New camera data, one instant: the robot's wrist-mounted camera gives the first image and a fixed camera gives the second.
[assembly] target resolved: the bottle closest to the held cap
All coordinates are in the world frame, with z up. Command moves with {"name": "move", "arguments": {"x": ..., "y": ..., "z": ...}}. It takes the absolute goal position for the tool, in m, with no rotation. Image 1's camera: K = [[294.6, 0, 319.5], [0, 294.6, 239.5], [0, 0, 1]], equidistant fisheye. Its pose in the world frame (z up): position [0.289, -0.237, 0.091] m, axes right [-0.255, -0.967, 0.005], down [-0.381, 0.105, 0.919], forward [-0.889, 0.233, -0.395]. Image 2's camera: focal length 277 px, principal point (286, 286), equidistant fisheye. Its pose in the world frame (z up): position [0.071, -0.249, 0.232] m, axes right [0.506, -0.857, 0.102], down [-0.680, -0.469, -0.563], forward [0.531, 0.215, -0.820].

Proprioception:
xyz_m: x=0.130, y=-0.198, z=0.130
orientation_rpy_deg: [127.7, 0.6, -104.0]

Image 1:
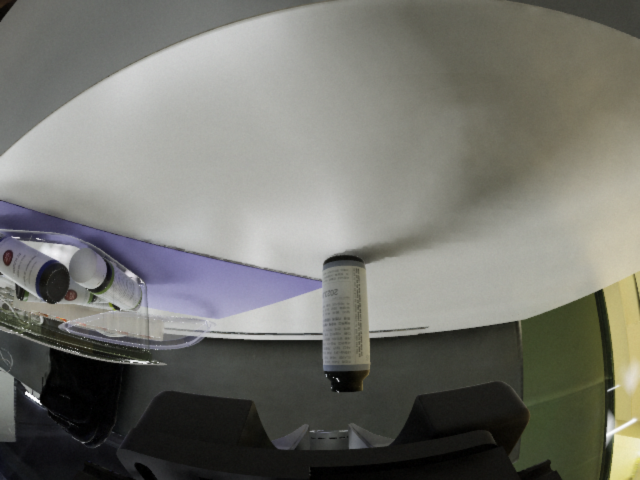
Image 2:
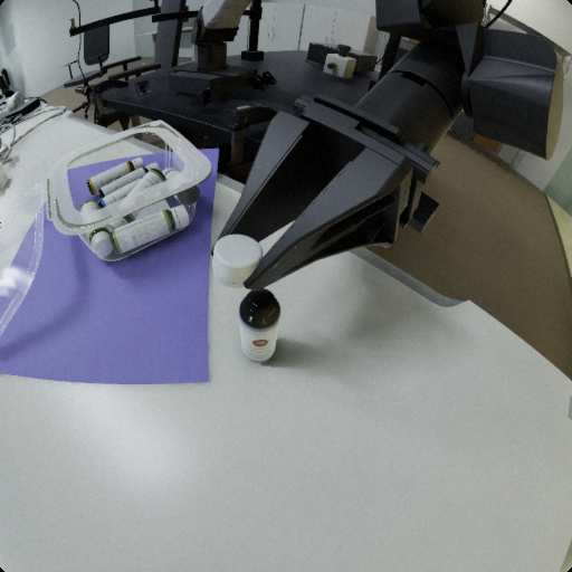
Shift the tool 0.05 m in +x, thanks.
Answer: {"name": "move", "arguments": {"x": 0.180, "y": -0.198, "z": 0.130}}
